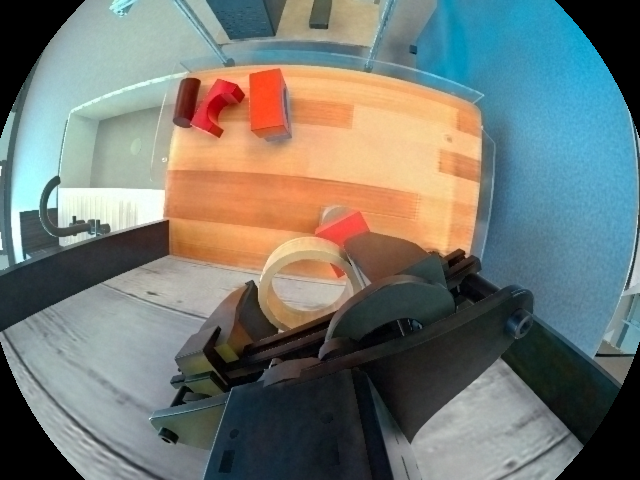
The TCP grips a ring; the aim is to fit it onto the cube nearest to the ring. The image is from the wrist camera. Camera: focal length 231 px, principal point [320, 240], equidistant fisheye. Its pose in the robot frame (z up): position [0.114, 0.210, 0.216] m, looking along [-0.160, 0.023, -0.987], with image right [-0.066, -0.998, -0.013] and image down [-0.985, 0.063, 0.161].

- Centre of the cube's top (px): [349, 245]
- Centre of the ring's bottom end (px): [309, 280]
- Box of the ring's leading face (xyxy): [263, 236, 354, 316]
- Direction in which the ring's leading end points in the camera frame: [-0.07, -0.32, 0.95]
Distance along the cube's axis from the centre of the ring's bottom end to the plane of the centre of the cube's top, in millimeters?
Unclear when looking along the axis: probably 25 to 39 mm. A look from the side would help.
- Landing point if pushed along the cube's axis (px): [312, 262]
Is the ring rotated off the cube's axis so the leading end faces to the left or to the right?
Left
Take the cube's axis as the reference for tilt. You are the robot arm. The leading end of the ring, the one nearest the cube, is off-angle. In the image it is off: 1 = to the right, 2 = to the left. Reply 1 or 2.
2
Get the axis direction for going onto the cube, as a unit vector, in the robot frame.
[0.00, 0.00, -1.00]
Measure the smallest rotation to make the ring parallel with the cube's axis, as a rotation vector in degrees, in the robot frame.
[-4, 10, 0]
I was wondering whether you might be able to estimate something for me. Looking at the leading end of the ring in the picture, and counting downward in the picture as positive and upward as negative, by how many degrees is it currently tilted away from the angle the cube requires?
-9°
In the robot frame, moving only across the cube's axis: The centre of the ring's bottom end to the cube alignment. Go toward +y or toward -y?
-y
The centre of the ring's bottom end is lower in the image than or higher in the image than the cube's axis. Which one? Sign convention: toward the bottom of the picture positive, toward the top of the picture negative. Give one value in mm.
10
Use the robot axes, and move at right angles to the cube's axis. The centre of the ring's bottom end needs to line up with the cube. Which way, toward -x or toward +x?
+x
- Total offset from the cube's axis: 23 mm
